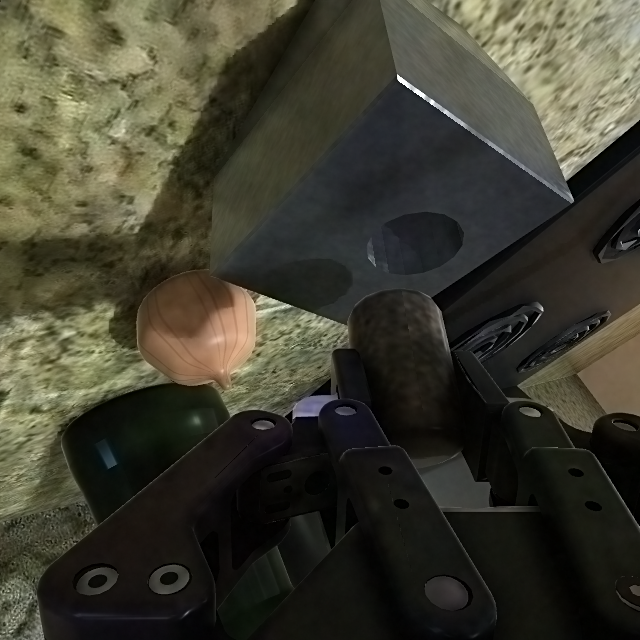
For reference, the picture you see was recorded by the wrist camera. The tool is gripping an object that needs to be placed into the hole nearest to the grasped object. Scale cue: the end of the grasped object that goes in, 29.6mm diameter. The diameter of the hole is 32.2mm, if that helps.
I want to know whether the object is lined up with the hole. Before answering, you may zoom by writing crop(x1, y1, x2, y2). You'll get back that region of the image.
crop(180, 160, 560, 540)
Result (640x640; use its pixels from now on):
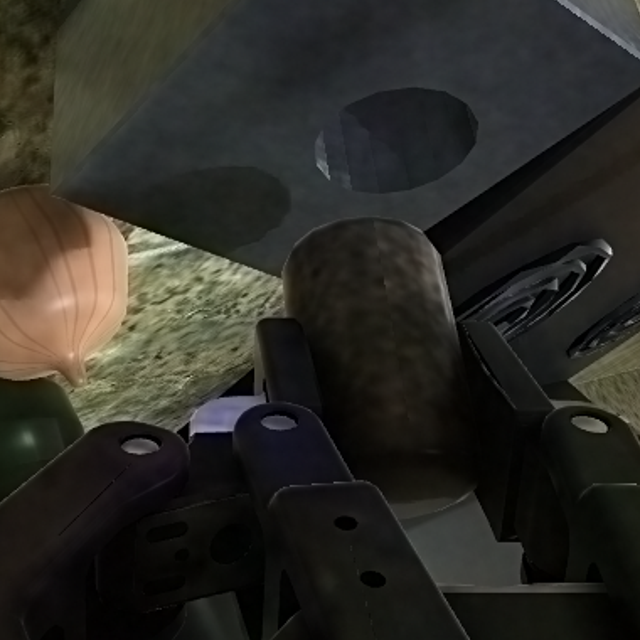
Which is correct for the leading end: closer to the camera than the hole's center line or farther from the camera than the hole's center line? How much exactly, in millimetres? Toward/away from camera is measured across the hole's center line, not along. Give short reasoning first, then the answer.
Leading end at (358, 255), hole at (395, 143)
Gap along the axis ≈ 23.5 mm
Pushed straight in, it lands at (342, 158)
Its miss has a component of 3.8 px farther from the camera
Scale that way ≈ 3.12 px/mm
Offset = 3.8 / 3.12 = 1.2 mm
=> 1.2 mm farther
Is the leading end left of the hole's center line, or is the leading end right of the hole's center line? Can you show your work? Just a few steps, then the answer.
Leading end at (358, 255), hole at (395, 143)
Gap along the axis ≈ 23.5 mm
Pushed straight in, it lands at (342, 158)
Its miss has a component of 55.3 px left
Scale that way ≈ 5.04 px/mm
Offset = 55.3 / 5.04 = 11.0 mm
=> Left
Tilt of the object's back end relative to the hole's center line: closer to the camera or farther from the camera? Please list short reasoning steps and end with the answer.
If it were straight, the object would be seen about 57° from end-on
It's seen about 55° from end-on
Its back end leans 57 - 55 = 2° closer to the camera, so its leading end points farther from the camera
=> Closer
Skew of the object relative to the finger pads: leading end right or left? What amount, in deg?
2 degrees left
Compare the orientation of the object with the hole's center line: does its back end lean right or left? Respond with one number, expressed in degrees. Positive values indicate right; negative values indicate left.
-1
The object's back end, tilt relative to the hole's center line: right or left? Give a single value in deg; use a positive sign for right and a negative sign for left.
-1
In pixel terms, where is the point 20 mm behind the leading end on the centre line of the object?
(370, 346)
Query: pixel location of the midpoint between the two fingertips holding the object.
(370, 369)
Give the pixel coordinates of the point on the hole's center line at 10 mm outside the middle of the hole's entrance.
(403, 183)
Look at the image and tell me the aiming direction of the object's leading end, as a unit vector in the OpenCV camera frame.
[-0.04, -0.82, 0.57]
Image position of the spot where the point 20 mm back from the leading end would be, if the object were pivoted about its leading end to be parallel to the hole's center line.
(373, 348)
